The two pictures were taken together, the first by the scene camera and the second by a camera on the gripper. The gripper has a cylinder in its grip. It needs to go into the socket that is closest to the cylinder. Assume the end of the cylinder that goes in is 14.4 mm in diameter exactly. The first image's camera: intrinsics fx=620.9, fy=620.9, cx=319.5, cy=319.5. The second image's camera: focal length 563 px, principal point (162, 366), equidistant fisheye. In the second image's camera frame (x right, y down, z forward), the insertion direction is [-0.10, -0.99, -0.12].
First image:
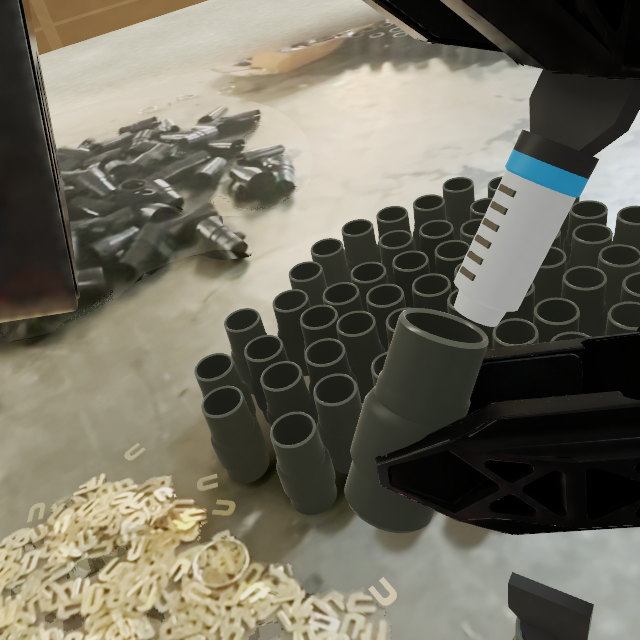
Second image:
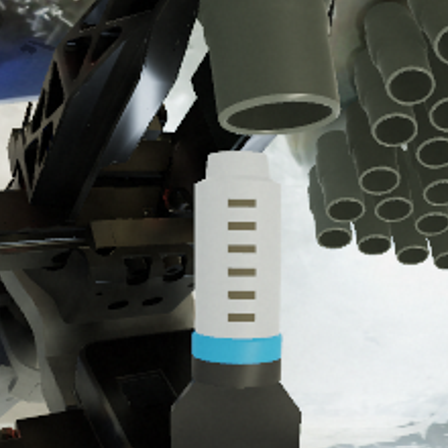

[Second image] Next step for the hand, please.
Tilt the cylinder's back end 6° right and 4° to the near side, pivoting on its leading end. Shift the cylinder 7.9 mm right. Then slide it straight in.
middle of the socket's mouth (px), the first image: (444, 325)
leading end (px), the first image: (475, 315)
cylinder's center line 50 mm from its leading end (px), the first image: (591, 81)
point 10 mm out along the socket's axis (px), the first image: (457, 284)
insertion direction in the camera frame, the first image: [-0.22, 0.92, 0.33]
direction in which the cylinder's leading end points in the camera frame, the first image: [-0.34, 0.87, 0.36]
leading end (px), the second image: (237, 155)
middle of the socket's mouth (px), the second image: (280, 119)
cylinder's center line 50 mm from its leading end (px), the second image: (235, 441)
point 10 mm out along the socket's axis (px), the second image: (287, 175)
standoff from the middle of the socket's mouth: 5.8 mm
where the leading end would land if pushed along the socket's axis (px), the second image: (233, 123)
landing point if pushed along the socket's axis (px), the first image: (467, 339)
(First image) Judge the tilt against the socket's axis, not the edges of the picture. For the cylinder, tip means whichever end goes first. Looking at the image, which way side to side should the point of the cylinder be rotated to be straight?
Right
